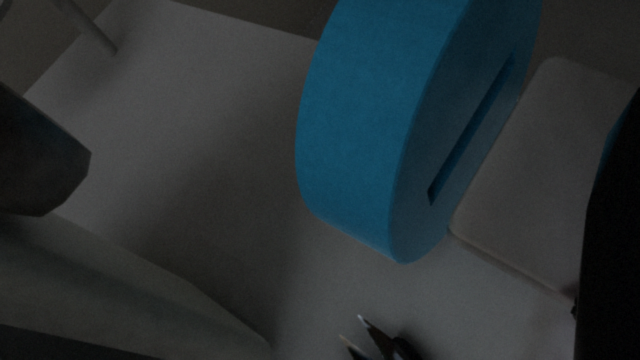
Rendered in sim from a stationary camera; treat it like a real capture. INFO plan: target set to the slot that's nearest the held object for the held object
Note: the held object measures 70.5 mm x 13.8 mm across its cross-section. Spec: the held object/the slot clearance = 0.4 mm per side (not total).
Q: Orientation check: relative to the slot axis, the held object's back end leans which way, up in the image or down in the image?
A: down

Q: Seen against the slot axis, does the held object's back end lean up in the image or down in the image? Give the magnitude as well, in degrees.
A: down, 5.3 degrees

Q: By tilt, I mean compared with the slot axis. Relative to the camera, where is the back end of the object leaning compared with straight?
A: Away from the camera

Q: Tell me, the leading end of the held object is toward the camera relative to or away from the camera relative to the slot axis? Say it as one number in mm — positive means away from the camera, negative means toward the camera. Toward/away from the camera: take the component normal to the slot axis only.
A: -20.7

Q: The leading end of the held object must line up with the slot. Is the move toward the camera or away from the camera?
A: away

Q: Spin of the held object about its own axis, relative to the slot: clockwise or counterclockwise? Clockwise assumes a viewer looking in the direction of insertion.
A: counterclockwise

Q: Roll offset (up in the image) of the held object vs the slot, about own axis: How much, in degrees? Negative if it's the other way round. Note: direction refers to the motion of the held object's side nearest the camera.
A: -2.4
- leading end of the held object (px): (493, 142)
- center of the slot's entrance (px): (474, 124)
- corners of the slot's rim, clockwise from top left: (516, 43), (514, 67), (430, 207), (426, 190)
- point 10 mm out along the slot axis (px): (499, 132)
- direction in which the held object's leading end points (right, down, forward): [-0.82, -0.47, 0.34]
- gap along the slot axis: 13.7 mm
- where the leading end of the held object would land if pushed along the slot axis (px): (455, 129)
